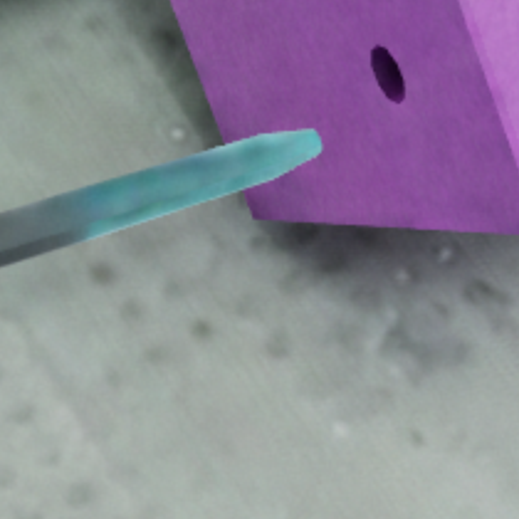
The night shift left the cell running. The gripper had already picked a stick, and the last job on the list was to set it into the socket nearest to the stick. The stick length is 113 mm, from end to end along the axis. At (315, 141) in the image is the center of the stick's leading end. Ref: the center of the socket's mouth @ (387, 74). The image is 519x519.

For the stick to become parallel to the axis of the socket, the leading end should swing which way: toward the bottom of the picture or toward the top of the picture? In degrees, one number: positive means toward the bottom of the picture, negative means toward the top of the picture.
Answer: -6

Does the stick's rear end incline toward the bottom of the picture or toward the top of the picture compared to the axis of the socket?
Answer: up

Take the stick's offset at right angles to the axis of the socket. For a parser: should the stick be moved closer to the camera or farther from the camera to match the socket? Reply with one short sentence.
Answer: It should be moved farther from the camera.

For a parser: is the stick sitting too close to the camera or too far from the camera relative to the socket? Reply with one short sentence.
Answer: It is too close to the camera.

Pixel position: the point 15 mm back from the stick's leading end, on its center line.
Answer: (137, 197)

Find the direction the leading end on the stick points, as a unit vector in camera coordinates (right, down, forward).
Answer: [0.87, -0.32, 0.38]

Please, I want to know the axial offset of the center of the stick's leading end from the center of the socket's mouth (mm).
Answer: 10.0 mm

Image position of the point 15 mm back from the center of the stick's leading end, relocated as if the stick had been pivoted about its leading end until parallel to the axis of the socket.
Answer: (143, 218)

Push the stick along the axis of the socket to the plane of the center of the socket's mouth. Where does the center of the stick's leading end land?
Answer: (426, 91)

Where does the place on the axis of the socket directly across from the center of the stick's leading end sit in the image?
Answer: (278, 123)
